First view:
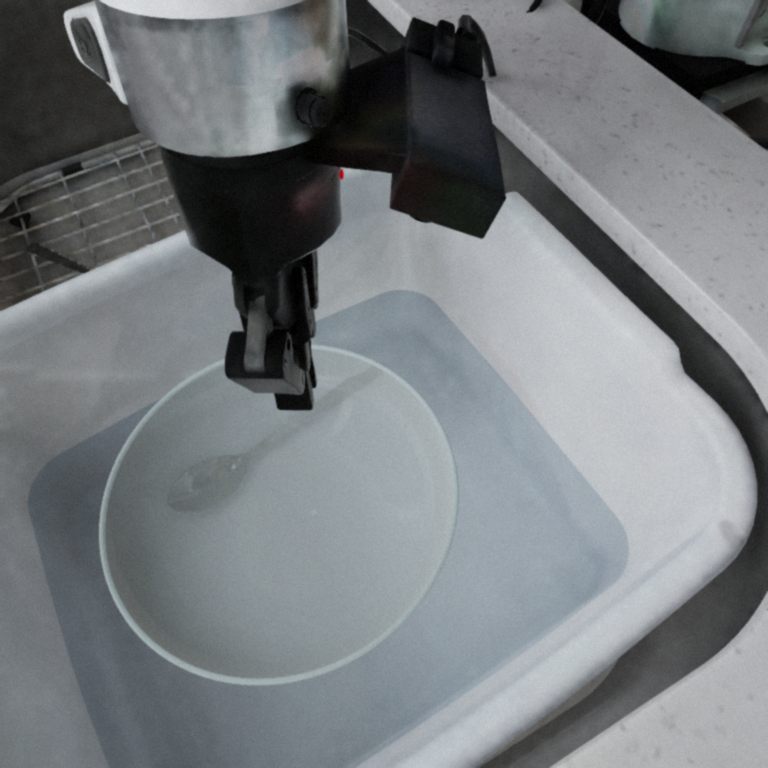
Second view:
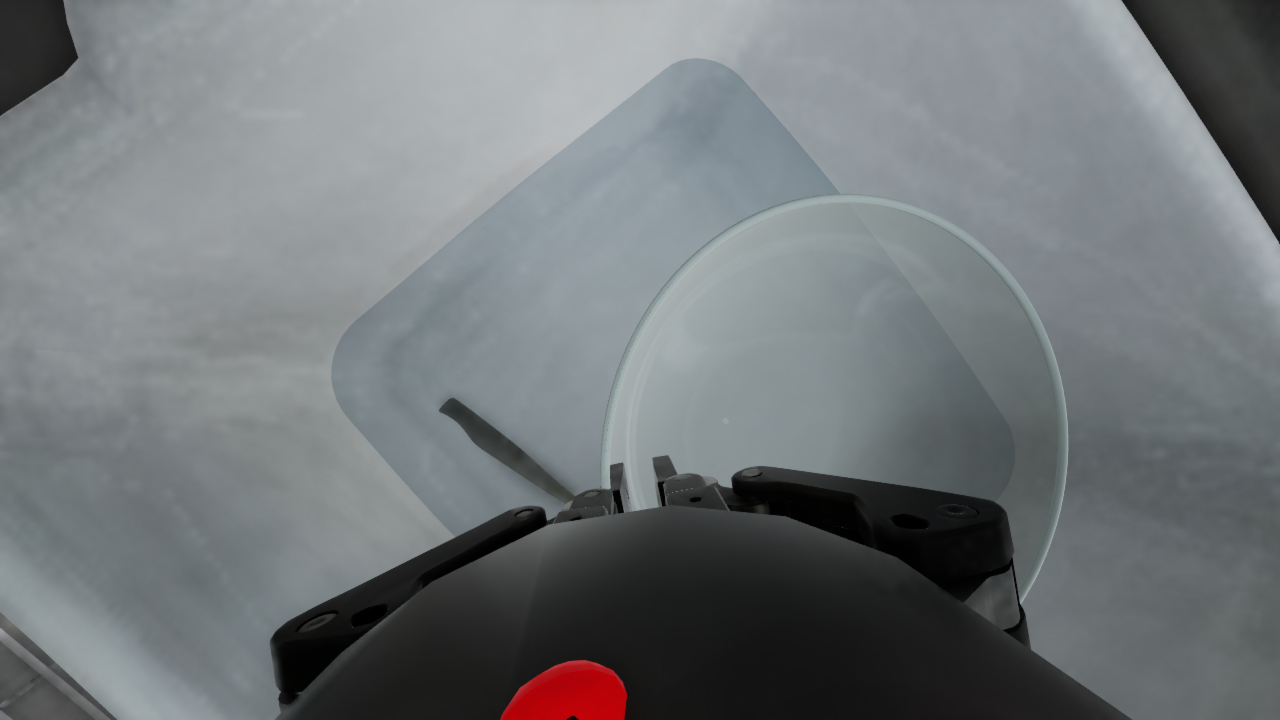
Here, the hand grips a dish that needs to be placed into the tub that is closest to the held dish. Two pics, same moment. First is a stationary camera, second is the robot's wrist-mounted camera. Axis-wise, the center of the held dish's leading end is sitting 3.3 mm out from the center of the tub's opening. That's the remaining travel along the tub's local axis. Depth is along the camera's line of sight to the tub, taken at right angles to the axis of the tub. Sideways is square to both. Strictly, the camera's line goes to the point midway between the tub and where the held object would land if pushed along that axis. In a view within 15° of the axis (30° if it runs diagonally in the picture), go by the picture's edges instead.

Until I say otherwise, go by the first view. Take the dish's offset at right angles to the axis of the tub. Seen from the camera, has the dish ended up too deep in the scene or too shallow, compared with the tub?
Too shallow
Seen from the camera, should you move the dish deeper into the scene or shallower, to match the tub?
Deeper
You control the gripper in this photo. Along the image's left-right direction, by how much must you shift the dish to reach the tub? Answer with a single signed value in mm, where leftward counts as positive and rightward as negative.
-11.0 mm
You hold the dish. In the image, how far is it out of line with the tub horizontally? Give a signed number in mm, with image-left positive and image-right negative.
+11.0 mm
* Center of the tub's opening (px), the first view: (311, 510)
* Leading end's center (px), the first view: (301, 533)
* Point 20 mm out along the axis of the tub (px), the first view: (306, 497)
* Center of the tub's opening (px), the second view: (736, 422)
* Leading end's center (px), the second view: (769, 425)
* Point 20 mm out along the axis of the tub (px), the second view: (753, 428)
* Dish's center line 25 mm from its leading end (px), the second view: (796, 434)
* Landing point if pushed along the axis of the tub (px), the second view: (766, 424)
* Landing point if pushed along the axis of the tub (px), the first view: (302, 535)
